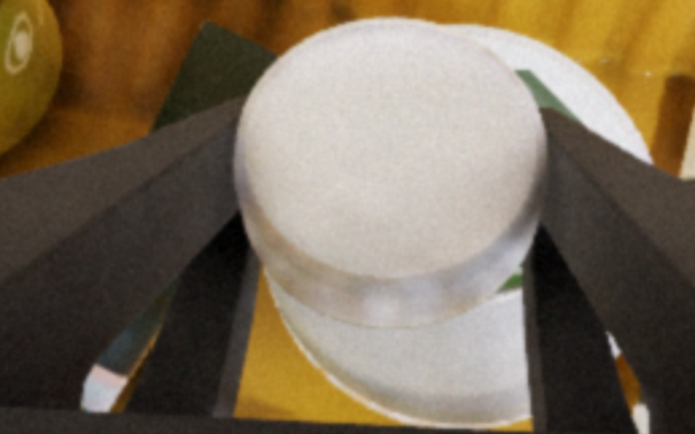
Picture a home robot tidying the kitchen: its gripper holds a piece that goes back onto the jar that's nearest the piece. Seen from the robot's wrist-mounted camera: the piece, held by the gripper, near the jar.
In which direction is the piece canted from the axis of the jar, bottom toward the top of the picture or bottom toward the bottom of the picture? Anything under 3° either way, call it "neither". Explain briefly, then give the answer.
Bottom at [390, 187]
10 mm back along its center line: [390, 137]
If it were straight, that would be at [390, 163]
The difference has a component of 26.7 px toward the top of the picture
At about 9.9 px/mm, that's 26.7 / 9.9 = 2.7 mm
Its back end leans asin(2.7 / 10) = 16° that way, so its bottom points toward the bottom of the picture
Final answer: Down
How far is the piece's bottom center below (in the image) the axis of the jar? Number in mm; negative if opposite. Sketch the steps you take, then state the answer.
Bottom at [390, 187], jar at [486, 165]
Gap along the axis ≈ 15.3 mm
Pushed straight on, it lands at [391, 216]
Its miss has a component of 51.7 px toward the bottom of the picture
Scale that way ≈ 8.05 px/mm
Offset = 51.7 / 8.05 = 6.4 mm
Final answer: 6.4
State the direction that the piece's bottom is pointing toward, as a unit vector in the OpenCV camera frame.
[-0.01, 0.51, 0.86]
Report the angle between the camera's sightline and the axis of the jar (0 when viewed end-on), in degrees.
15
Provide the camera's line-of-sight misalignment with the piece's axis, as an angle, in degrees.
29
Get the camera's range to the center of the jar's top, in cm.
12.8 cm
